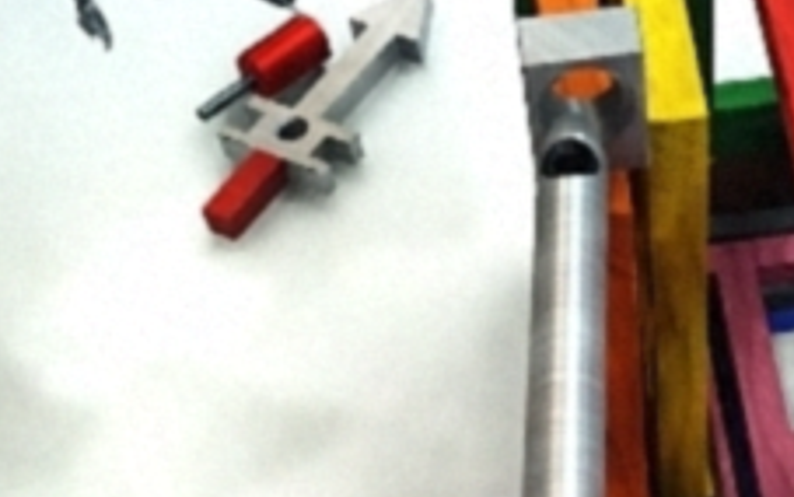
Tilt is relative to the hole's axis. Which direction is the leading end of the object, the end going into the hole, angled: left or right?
right
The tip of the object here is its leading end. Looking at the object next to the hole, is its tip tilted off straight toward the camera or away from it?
Its tip is tilted off away from the camera.
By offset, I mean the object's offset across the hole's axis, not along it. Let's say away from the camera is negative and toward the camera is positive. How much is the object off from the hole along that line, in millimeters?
-2 mm
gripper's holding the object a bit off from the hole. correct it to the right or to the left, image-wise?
to the right
